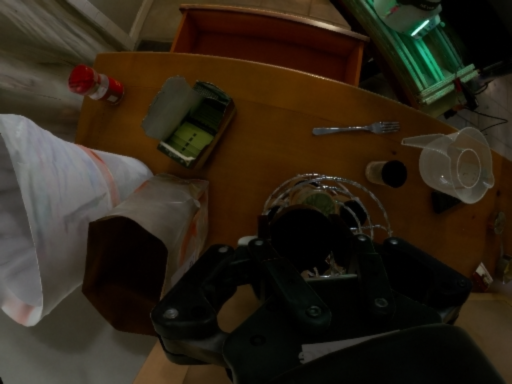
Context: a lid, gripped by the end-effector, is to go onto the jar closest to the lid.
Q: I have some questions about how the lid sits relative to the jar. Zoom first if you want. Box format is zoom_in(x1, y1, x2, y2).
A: zoom_in(210, 140, 360, 290)
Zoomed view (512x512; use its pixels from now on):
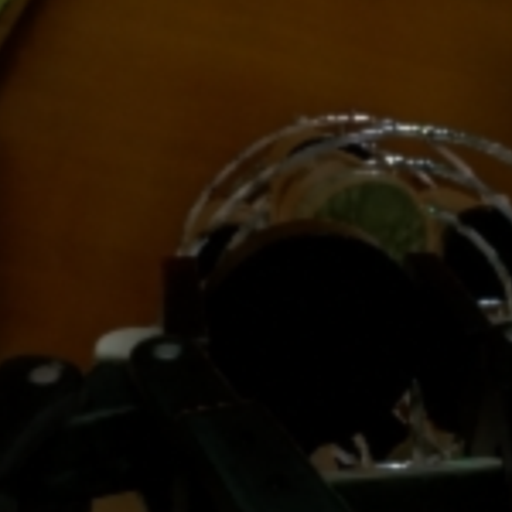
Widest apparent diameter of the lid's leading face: 220 px
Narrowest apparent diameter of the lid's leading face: 199 px
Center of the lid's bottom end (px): (304, 324)
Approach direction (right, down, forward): [0.06, -0.11, 0.99]
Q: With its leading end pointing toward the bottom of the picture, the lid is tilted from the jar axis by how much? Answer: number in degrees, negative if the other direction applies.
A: -4
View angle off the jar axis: 16 degrees
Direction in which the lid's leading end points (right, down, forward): [0.00, -0.19, 0.98]
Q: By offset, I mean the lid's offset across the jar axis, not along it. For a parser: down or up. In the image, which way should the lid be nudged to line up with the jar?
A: up
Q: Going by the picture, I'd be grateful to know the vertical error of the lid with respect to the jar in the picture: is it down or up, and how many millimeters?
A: Down, 3.3 mm
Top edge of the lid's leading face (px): (309, 217)
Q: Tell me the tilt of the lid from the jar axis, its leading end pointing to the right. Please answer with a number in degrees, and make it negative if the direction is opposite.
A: -3
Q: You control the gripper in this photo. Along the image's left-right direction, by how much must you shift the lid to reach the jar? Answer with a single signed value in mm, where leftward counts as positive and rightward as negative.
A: -25.3 mm
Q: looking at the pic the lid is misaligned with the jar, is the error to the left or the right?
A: to the left
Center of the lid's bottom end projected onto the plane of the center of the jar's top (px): (276, 256)
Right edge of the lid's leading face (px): (409, 321)
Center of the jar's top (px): (364, 245)
